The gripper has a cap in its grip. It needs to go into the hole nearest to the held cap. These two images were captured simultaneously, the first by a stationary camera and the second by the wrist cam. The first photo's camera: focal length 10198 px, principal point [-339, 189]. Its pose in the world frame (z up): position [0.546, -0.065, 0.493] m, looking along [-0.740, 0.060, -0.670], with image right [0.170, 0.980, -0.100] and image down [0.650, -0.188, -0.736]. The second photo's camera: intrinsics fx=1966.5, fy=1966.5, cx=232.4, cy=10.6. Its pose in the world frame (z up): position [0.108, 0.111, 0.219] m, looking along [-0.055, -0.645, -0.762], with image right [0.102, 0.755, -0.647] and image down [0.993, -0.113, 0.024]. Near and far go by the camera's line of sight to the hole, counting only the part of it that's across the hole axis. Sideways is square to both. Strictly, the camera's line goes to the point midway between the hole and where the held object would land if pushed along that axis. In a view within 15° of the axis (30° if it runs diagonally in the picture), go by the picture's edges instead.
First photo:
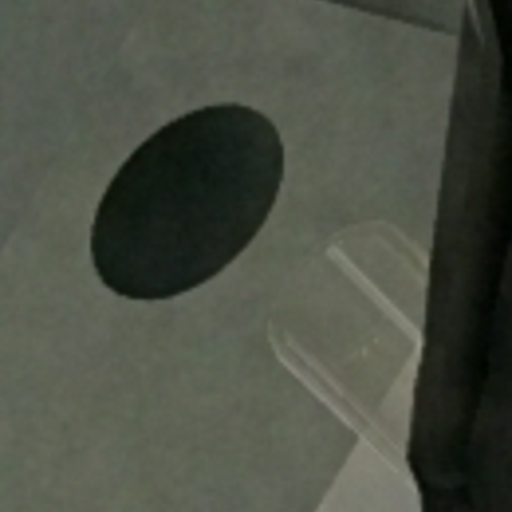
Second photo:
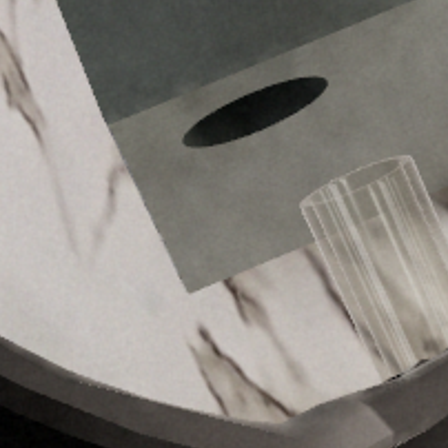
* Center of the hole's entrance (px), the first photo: [187, 202]
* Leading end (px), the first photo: [341, 294]
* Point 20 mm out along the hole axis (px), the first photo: [382, 388]
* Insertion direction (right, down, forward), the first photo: [-0.53, -0.53, 0.66]
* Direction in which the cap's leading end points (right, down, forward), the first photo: [-0.52, -0.55, 0.65]
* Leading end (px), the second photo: [355, 180]
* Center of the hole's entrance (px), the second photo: [255, 112]
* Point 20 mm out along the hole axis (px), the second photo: [346, 324]
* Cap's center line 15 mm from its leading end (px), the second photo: [427, 342]
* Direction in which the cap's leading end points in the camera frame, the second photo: [-0.39, -0.88, 0.27]
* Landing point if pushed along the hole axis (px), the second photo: [314, 87]
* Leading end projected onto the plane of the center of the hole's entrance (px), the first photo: [254, 211]
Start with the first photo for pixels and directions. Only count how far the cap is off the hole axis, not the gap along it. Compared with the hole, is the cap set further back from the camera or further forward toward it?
Further back
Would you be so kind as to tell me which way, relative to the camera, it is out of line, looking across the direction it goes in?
Away from the camera
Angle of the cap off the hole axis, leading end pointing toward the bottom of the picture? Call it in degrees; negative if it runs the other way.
-1
